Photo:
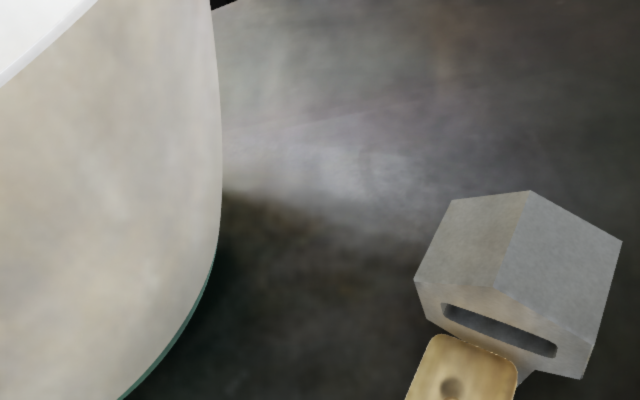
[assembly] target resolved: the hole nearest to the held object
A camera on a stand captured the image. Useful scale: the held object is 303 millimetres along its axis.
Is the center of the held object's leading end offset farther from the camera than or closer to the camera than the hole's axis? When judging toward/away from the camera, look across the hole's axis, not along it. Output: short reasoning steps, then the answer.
Leading end at (476, 348), hole at (495, 329)
Gap along the axis ≈ 1.0 mm
Pushed straight in, it lands at (477, 345)
Its miss has a component of 22.2 px farther from the camera
Scale that way ≈ 1.21 px/mm
Offset = 22.2 / 1.21 = 18.3 mm
=> farther

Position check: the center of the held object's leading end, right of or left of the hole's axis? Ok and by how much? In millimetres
2.8 mm left
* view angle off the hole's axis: 69 degrees
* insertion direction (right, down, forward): [0.49, -0.76, 0.42]
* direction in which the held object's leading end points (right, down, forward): [0.48, -0.77, 0.42]
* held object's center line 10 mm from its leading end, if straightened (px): (463, 380)
